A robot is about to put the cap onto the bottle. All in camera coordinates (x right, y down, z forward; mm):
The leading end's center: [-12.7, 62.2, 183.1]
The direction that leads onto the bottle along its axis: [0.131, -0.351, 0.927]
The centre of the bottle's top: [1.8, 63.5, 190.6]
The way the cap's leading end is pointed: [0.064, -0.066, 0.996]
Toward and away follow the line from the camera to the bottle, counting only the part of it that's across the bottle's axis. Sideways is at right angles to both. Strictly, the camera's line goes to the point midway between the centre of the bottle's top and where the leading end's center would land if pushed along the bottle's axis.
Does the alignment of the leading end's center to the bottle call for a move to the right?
yes
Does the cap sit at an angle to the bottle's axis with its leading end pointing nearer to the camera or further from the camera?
further
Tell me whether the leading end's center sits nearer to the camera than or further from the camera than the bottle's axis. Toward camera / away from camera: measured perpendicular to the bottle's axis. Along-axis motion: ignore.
nearer
